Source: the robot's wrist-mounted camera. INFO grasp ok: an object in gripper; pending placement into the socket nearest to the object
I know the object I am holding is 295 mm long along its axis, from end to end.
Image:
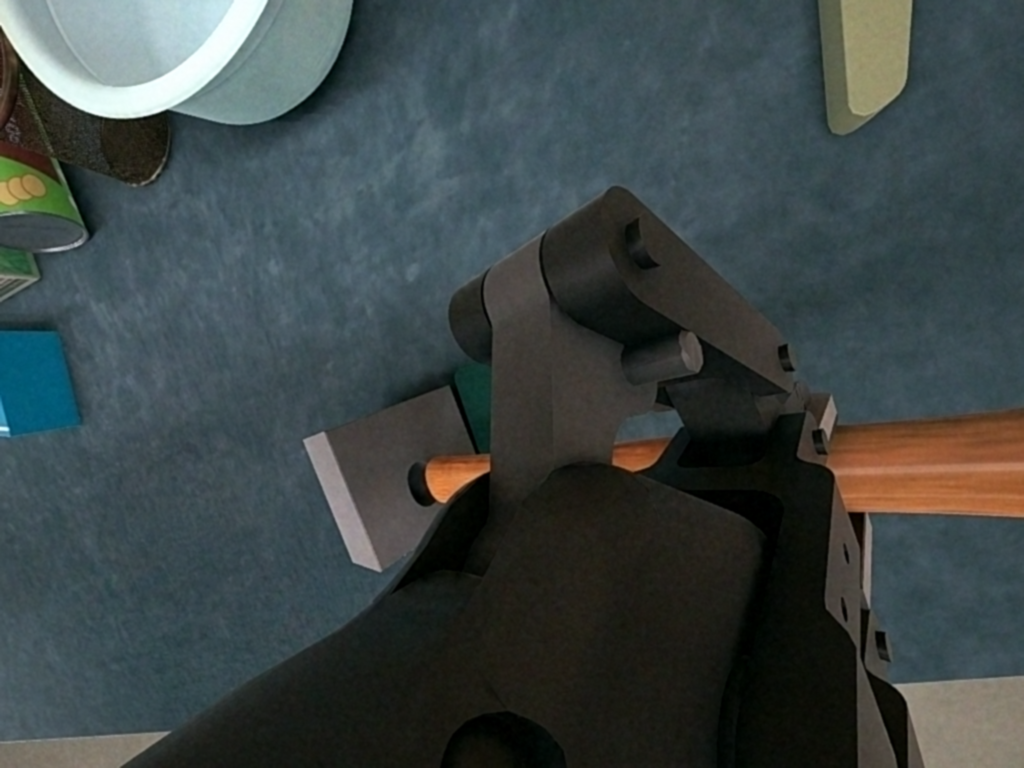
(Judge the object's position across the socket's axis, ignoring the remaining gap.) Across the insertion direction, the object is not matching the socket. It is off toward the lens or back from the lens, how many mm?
Back from the lens, 2.5 mm.
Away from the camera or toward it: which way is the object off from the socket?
away
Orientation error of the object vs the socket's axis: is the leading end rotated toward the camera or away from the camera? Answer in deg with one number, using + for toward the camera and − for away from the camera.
1
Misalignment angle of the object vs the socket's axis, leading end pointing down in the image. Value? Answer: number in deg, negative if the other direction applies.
-1
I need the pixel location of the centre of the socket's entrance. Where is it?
(424, 483)
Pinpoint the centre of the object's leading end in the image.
(440, 479)
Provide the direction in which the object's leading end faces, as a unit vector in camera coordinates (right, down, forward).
[-0.67, 0.20, 0.71]
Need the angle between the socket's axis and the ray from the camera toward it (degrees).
29°
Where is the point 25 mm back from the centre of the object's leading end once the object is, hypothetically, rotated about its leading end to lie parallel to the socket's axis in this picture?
(462, 478)
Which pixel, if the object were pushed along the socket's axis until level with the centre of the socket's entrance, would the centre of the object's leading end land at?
(427, 480)
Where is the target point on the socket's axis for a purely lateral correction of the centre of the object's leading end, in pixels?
(436, 483)
